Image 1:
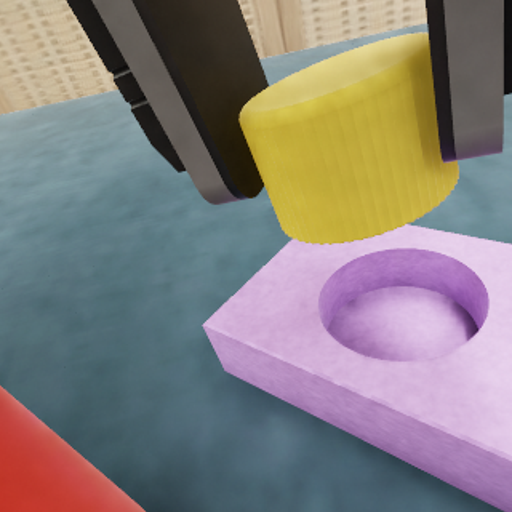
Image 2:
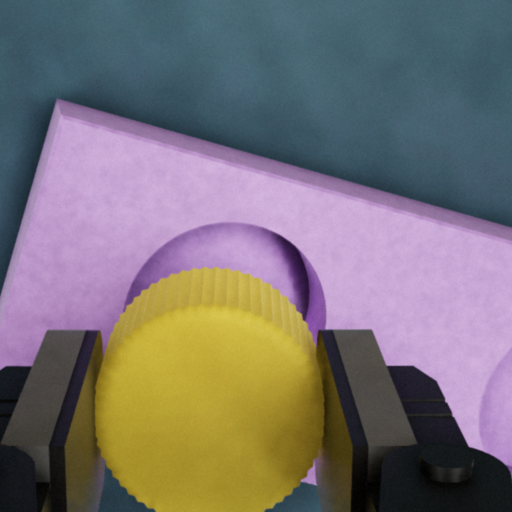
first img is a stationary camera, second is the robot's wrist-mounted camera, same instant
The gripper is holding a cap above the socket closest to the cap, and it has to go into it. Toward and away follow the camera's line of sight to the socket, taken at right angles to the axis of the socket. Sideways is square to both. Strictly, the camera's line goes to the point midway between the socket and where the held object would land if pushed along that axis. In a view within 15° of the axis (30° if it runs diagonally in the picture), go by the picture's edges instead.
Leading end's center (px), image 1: [364, 195]
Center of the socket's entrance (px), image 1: [399, 297]
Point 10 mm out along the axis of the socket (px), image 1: [399, 255]
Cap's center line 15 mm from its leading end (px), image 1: [339, 99]
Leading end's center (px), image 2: [211, 369]
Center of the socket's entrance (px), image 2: [225, 322]
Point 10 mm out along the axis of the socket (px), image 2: [237, 344]
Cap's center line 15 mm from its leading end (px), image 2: [209, 409]
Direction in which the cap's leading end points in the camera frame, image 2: [0.03, -0.21, 0.98]
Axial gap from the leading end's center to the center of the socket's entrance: 21 mm
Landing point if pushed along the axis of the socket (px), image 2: [189, 319]
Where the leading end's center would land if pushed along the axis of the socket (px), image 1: [371, 292]
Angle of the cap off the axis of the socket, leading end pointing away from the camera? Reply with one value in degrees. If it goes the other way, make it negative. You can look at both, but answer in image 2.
6.2
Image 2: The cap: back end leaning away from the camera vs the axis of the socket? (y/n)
No
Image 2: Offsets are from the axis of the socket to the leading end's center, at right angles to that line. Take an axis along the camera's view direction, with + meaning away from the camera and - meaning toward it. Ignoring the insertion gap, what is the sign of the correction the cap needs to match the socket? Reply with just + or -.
+
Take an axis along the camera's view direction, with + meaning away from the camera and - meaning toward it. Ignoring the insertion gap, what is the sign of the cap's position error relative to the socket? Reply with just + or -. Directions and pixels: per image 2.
-
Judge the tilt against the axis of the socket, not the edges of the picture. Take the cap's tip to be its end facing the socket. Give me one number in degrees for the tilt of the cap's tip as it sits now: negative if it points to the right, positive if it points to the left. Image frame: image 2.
-8.5°
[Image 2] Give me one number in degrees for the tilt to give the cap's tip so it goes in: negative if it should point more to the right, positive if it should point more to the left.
+8.5°
